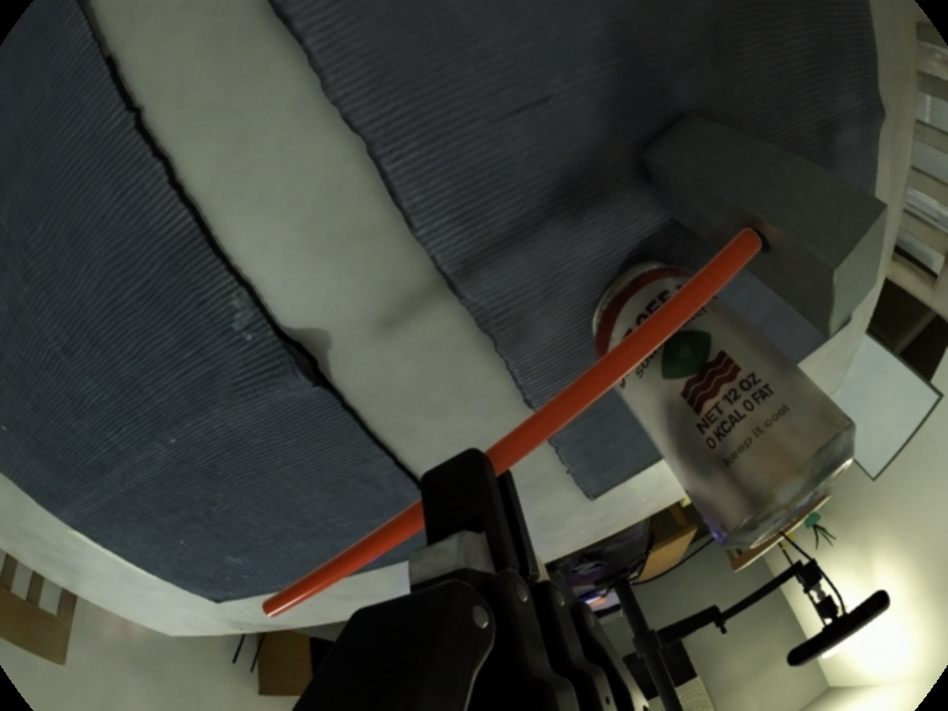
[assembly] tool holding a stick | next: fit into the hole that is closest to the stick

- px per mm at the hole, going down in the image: 3.2
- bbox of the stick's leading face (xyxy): [742, 227, 762, 249]
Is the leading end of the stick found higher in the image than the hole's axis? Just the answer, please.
yes
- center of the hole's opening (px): (759, 240)
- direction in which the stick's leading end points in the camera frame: [0.76, -0.63, -0.13]
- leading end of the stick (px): (752, 238)
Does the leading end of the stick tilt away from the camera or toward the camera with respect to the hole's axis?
away
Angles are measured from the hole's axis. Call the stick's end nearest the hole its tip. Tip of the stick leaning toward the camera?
No
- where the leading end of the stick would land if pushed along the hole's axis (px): (755, 235)
